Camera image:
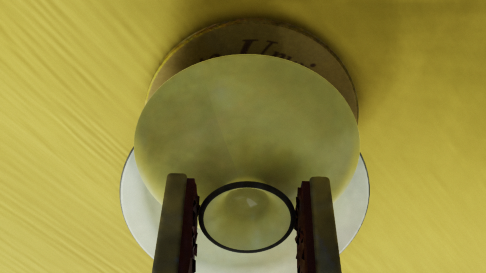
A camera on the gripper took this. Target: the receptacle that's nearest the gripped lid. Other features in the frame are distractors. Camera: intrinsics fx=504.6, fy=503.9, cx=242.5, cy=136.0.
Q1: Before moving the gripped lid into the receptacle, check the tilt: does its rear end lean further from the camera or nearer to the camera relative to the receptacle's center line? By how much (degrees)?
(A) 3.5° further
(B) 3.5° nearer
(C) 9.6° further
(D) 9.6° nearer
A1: A
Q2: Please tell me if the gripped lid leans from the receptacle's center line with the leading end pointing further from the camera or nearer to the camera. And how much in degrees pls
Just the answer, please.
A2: nearer, 3.5°
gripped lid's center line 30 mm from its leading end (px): (247, 217)
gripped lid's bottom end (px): (246, 154)
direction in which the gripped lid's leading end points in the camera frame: [0.00, -0.58, 0.82]
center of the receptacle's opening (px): (244, 204)
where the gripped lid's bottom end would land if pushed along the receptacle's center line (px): (246, 150)
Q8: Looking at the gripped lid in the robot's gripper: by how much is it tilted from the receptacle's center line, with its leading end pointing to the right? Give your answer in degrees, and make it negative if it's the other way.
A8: 1.0
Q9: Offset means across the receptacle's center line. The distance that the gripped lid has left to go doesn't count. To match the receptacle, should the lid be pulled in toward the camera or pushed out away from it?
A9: Pushed out
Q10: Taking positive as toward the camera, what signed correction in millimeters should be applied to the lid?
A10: -23 mm
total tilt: 3.7°
